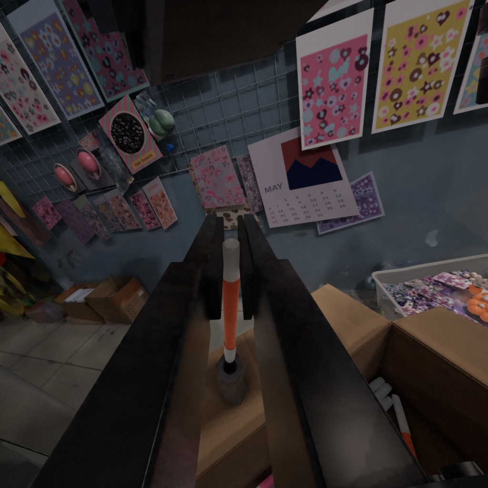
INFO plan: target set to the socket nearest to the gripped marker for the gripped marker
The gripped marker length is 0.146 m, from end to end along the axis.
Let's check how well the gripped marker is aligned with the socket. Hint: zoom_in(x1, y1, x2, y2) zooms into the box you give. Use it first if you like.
zoom_in(180, 310, 280, 410)
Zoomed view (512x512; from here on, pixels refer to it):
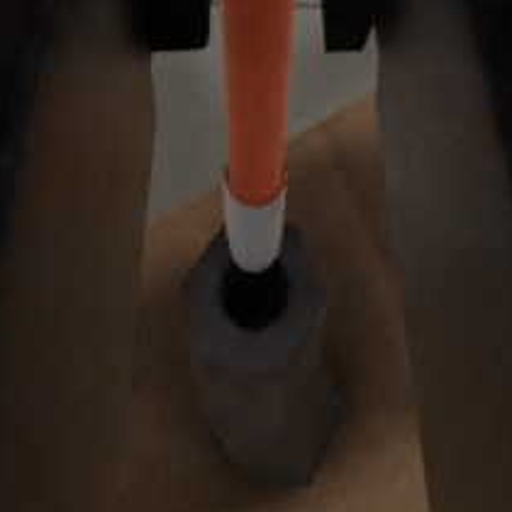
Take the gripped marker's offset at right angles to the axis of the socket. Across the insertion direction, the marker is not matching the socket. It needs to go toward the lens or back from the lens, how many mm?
Toward the lens, 3 mm.
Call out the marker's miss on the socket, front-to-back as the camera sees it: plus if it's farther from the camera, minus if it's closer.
+3 mm
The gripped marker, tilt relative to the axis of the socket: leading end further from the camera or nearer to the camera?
Further
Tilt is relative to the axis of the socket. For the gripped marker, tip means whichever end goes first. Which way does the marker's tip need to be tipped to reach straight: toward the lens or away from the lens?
Toward the lens, by 8.9°.
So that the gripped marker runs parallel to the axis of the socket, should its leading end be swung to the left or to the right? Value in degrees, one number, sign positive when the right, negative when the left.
-0.3
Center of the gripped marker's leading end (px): x=254, y=246
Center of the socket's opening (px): x=254, y=288
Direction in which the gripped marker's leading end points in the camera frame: [-0.06, 0.73, 0.68]
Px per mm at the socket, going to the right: 5.4
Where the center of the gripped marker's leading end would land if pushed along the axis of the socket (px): x=253, y=273
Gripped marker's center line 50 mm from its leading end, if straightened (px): x=260, y=94
